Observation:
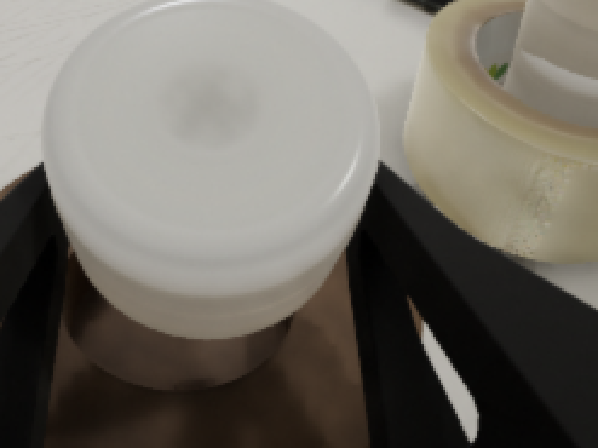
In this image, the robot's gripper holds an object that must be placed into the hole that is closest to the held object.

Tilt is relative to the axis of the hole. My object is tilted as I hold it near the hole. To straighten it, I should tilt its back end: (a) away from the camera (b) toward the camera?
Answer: a

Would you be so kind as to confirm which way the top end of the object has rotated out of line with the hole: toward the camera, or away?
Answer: Toward

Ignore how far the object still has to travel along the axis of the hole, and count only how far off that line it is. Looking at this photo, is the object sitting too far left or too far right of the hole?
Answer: It's sitting too far right.

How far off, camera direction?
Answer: 4 mm too close to the camera.

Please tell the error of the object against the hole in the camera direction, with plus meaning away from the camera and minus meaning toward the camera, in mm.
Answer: -4 mm
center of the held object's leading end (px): [207, 205]
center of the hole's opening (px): [177, 287]
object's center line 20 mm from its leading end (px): [209, 154]
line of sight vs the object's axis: 25 degrees
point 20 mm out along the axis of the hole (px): [176, 233]
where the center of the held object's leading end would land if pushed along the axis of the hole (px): [204, 301]
